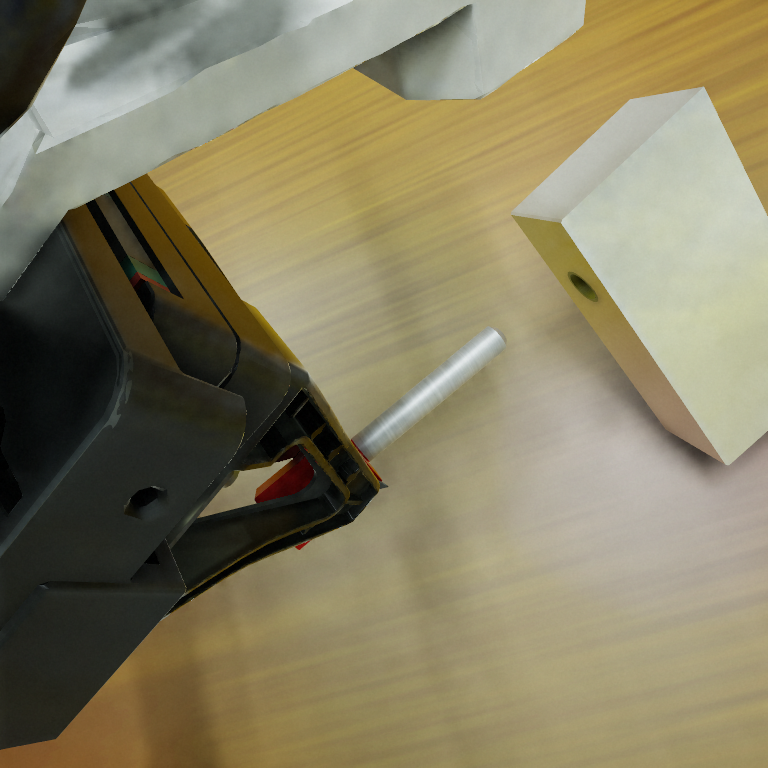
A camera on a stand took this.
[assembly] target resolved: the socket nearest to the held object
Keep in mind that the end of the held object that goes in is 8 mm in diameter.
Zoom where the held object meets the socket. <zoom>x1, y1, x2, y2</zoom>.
<zoom>380, 210, 600, 430</zoom>
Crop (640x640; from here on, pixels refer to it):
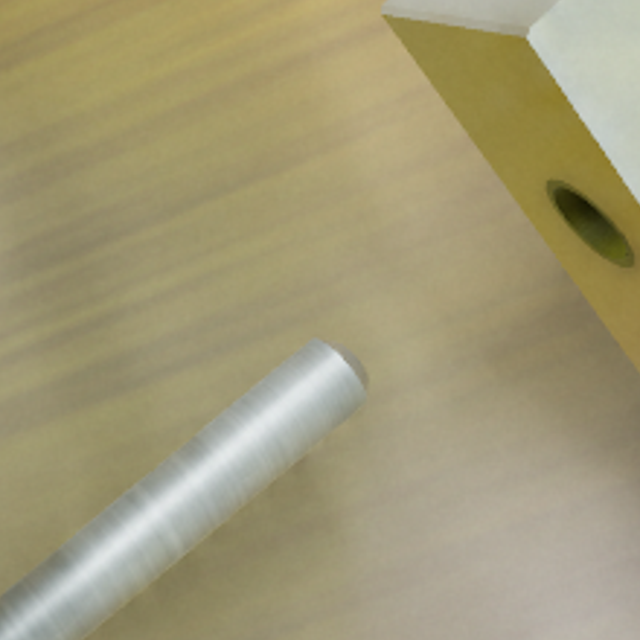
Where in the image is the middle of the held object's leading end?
[350, 361]
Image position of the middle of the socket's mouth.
[589, 223]
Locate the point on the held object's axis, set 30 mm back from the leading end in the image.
[106, 563]
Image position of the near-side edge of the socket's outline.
[601, 214]
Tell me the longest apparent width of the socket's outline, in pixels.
99 px
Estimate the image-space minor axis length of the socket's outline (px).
30 px
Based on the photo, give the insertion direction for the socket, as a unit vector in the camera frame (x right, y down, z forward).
[0.73, -0.68, -0.05]
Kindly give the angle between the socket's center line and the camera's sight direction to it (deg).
73 degrees
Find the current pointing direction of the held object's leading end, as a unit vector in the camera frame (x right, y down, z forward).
[0.77, -0.63, 0.08]
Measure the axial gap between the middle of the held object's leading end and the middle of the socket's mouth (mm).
22 mm
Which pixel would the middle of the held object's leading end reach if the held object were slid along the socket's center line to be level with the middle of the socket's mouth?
[523, 200]
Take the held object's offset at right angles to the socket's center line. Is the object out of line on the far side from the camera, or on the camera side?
On the far side from the camera, 10 mm.
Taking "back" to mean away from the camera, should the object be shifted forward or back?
forward
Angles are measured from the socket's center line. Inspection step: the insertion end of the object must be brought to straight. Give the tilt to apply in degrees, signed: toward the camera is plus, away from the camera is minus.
8°
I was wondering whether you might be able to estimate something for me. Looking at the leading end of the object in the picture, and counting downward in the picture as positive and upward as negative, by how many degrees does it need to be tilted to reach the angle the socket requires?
-3°
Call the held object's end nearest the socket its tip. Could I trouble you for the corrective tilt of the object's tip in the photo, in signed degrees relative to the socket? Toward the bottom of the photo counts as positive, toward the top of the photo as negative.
-3°
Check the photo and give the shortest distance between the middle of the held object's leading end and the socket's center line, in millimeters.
11 mm
